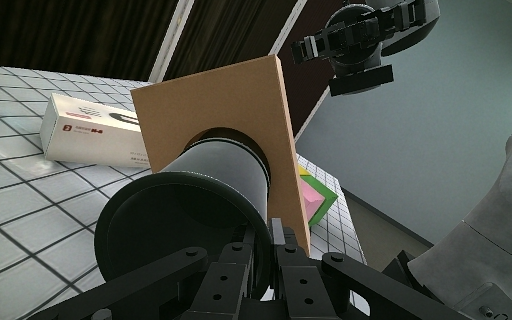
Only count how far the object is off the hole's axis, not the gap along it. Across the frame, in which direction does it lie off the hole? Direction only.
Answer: right
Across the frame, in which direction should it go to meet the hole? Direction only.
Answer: left
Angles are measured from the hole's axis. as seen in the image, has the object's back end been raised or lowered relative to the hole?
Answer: it's been lowered.
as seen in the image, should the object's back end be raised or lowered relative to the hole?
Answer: it should be raised.
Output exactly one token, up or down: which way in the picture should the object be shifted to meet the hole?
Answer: up
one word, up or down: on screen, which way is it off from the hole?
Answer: down
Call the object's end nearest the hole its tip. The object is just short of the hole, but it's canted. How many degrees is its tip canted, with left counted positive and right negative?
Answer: +9°
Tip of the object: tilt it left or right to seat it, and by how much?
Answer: Right by 9°
